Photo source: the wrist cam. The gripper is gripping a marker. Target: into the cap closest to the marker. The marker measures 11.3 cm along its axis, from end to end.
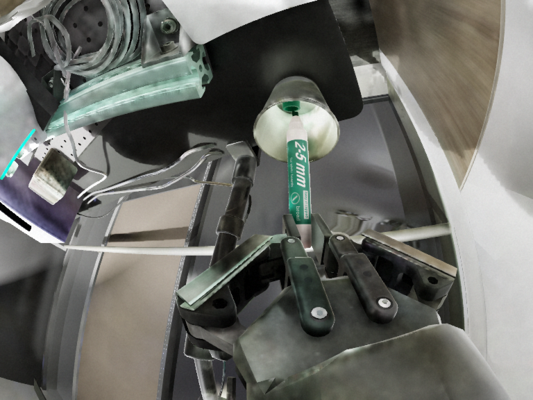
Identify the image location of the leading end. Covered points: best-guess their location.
x=294, y=111
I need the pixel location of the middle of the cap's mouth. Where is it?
x=291, y=108
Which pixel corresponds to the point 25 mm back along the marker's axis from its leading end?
x=296, y=137
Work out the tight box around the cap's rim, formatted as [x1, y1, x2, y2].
[284, 106, 298, 111]
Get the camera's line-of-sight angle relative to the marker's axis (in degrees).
59
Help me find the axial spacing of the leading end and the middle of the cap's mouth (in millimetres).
6.1
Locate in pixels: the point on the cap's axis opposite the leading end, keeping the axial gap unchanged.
x=291, y=115
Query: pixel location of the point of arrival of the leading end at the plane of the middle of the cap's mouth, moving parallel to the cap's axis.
x=294, y=104
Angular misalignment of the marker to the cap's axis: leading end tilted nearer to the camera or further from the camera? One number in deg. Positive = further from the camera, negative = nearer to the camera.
10
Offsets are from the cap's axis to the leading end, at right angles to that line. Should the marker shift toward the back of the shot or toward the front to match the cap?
Toward the back
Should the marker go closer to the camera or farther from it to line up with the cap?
Farther
